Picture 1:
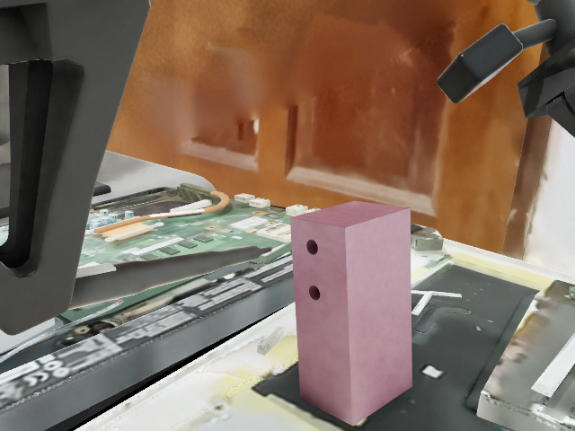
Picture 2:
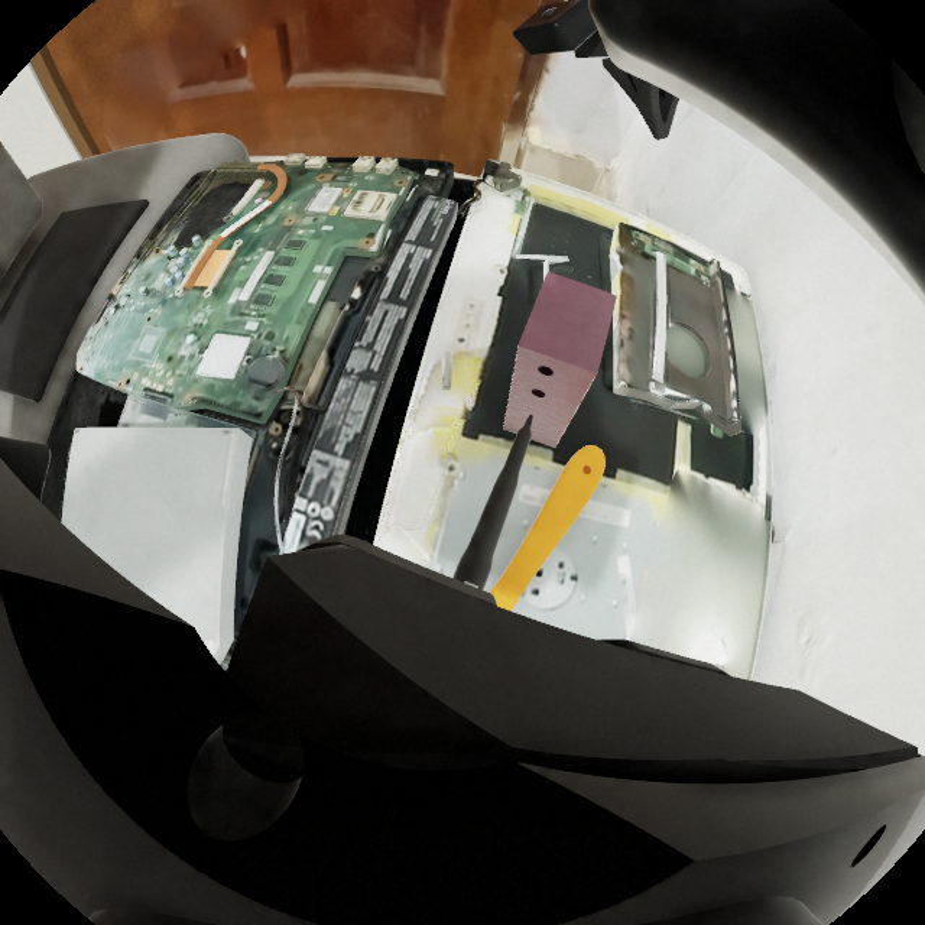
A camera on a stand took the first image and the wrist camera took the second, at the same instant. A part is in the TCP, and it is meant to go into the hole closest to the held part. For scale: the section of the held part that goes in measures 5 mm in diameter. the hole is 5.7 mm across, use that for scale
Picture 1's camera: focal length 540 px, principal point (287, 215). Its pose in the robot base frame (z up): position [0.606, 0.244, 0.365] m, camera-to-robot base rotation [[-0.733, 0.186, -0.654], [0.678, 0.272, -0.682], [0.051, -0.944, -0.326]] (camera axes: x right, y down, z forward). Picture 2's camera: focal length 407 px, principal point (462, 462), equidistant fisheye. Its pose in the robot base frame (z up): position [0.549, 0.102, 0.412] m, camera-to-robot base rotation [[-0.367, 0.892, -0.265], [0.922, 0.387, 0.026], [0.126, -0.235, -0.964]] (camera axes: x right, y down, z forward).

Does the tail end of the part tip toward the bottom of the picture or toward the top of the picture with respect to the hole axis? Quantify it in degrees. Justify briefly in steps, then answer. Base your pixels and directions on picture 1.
Leading end at (270, 249)
50 mm back along its center line: (133, 277)
If it were straight, that would be at (134, 290)
The difference has a component of 12.6 px toward the top of the picture
At about 3.63 px/mm, that's 12.6 / 3.63 = 3.5 mm
Its tail end leans asin(3.5 / 50) = 4° that way, so its leading end points toward the bottom of the picture
Answer: Up, 4°
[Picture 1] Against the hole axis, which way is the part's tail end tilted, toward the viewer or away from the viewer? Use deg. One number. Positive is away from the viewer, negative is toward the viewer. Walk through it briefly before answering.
If it were straight, the part would be seen about 52° from end-on
It's seen about 50° from end-on
Its tail end leans 52 - 50 = 2° toward the viewer, so its leading end points away from the viewer
Answer: -2
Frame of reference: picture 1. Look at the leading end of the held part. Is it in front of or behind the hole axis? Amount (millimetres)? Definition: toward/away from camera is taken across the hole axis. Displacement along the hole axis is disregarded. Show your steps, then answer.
Picture 1: leading end at (270, 249), hole at (312, 247)
Picture 2: leading end at (531, 415), hole at (545, 371)
Let g be the gap along the axis, d the offset away from picture 1's camera, and s the offset downward in picture 1
s ≈ -3.6 mm
In picture 1 it looks 13.6 mm out along the axis: 0.74 g + 0.68 d + 0.01 s = 13.6
In picture 2 it looks 0.4 mm across the axis (right is positive): -0.93 d + 0.37 s = 0.4
Solving: g = 20.1 mm, d = -1.9 mm
Answer: In front, 1.9 mm
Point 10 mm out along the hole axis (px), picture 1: (292, 253)
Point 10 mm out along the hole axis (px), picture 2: (537, 394)
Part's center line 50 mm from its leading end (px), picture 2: (475, 563)
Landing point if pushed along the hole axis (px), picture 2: (548, 365)
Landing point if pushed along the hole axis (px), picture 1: (312, 236)
